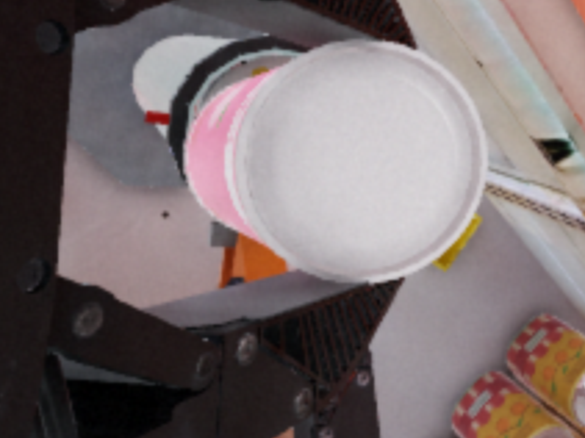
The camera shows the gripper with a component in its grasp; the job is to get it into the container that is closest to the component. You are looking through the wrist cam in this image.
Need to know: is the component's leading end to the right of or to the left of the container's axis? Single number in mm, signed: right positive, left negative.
-7.4
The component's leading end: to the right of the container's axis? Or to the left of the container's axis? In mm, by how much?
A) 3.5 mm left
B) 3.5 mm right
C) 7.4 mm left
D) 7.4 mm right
C
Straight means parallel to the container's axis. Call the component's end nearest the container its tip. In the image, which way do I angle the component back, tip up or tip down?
Tip up
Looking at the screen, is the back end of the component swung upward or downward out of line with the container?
upward
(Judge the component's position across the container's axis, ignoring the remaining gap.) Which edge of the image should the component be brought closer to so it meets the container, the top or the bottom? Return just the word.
top
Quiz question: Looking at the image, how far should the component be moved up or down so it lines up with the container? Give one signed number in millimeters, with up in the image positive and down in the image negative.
+5.1 mm
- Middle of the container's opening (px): [282, 130]
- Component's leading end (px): [281, 155]
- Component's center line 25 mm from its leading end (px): [297, 156]
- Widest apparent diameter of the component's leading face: 182 px
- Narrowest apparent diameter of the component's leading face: 162 px
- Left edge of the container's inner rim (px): [187, 139]
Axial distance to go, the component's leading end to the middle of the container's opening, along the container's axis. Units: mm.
Unclear from nearly end-on: probably 17 to 50 mm. A look from the side would help.
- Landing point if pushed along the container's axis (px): [263, 144]
